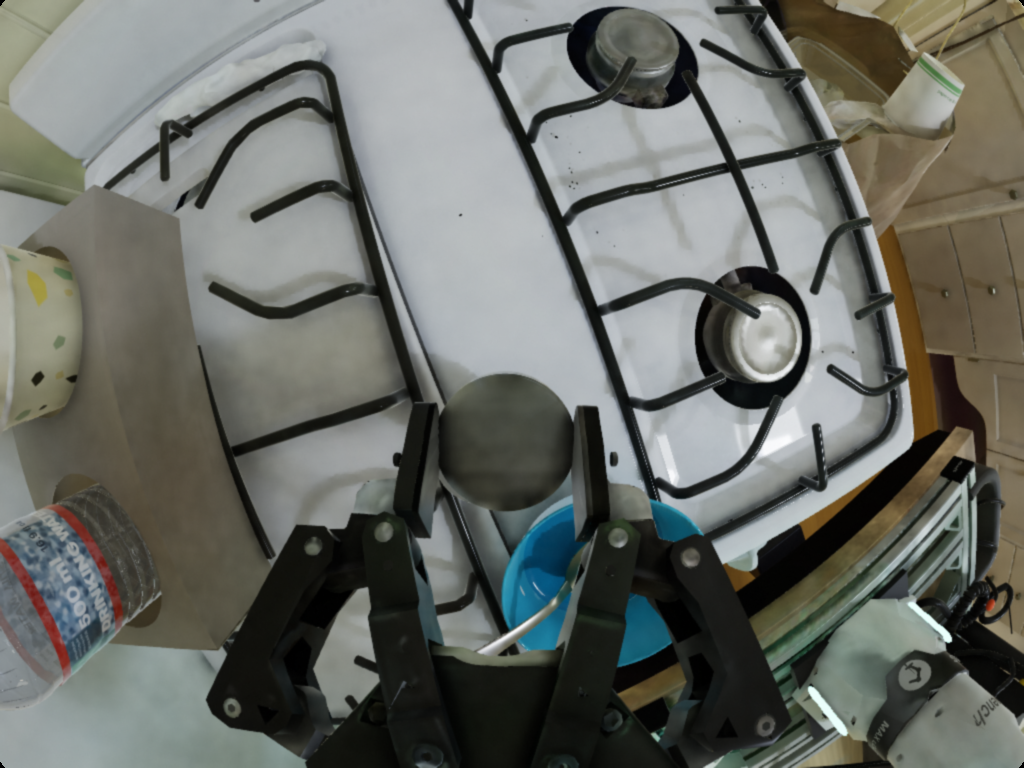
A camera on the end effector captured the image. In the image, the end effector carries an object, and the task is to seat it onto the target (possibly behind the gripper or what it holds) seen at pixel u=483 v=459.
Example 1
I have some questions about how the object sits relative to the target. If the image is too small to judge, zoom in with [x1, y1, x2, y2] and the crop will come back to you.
[400, 290, 650, 540]
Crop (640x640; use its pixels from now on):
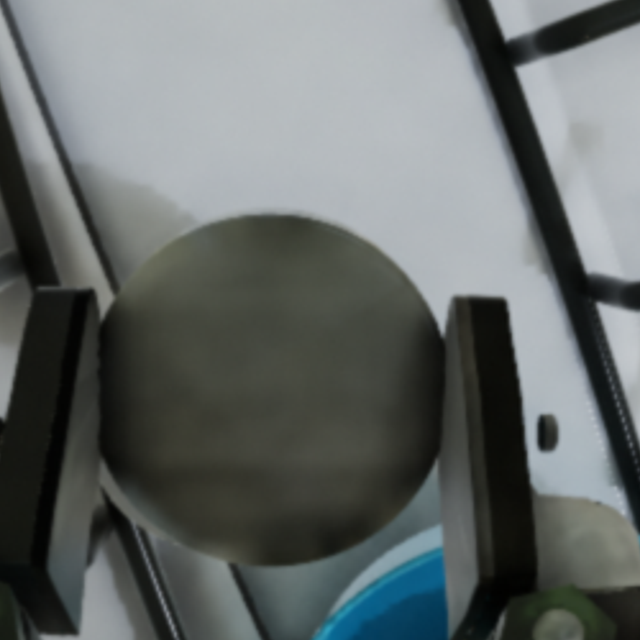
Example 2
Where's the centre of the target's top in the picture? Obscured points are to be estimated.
[213, 432]
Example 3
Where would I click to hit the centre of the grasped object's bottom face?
[270, 374]
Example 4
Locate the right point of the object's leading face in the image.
[436, 373]
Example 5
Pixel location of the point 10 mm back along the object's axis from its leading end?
[269, 391]
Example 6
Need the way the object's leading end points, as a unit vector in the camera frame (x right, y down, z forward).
[-0.01, -0.09, 1.00]
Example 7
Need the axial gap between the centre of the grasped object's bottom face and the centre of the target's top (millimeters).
14.3 mm
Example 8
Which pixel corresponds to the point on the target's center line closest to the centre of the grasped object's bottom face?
[207, 461]
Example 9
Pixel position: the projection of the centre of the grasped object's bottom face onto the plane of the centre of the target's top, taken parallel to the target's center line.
[270, 353]
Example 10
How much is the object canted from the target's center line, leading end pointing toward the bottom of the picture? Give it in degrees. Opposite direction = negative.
1
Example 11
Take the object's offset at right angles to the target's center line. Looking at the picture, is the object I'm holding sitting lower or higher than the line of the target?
higher
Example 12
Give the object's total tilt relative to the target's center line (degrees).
1 deg
